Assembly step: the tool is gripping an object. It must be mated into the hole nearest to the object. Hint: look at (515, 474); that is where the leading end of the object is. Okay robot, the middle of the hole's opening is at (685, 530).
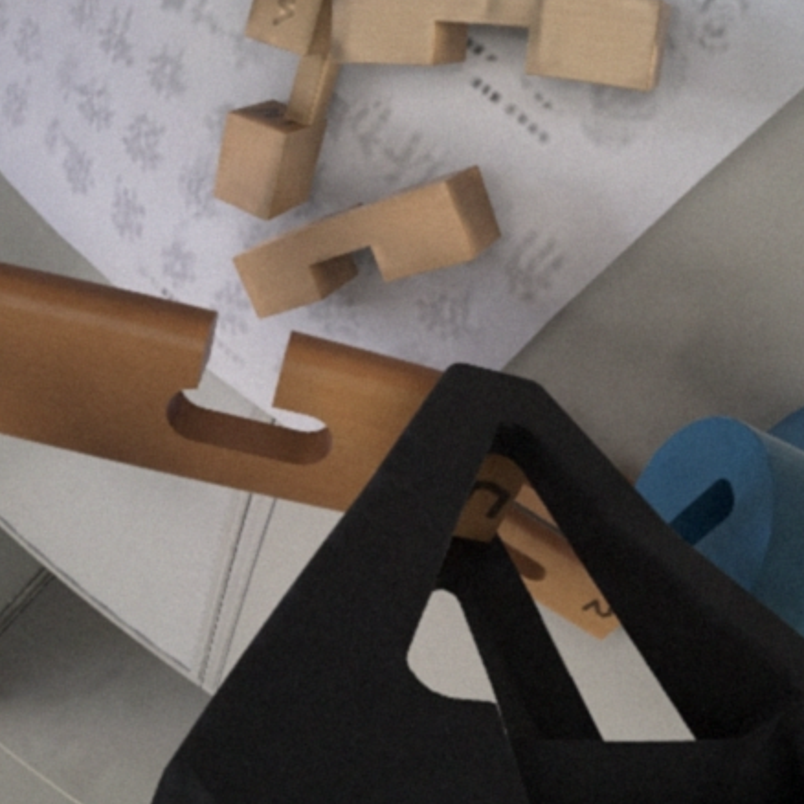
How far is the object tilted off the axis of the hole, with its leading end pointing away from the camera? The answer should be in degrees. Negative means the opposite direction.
-1
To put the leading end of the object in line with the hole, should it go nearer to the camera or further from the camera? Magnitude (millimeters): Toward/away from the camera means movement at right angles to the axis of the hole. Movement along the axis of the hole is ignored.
4.8 mm further
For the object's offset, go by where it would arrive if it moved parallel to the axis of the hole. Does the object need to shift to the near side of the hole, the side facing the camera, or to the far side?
far
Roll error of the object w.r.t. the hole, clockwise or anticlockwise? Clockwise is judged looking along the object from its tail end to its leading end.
Anticlockwise
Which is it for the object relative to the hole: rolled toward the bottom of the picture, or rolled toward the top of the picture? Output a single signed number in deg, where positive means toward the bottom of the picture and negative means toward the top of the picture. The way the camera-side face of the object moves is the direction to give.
-11
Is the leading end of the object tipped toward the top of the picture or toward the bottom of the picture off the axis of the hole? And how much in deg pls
4 deg up
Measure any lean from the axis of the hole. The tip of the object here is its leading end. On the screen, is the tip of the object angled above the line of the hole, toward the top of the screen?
Yes
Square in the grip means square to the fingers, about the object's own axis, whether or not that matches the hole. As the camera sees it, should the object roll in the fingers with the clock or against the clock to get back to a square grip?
with the clock
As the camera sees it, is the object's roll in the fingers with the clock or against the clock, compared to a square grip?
against the clock
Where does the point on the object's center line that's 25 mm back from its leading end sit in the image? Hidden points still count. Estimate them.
(367, 438)
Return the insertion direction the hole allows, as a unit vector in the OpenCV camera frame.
[0.87, 0.27, 0.41]
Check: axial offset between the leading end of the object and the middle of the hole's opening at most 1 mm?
No
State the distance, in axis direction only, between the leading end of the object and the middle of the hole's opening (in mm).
40.2
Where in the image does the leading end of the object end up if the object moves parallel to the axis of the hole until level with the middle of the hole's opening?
(699, 534)
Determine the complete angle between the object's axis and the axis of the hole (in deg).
4
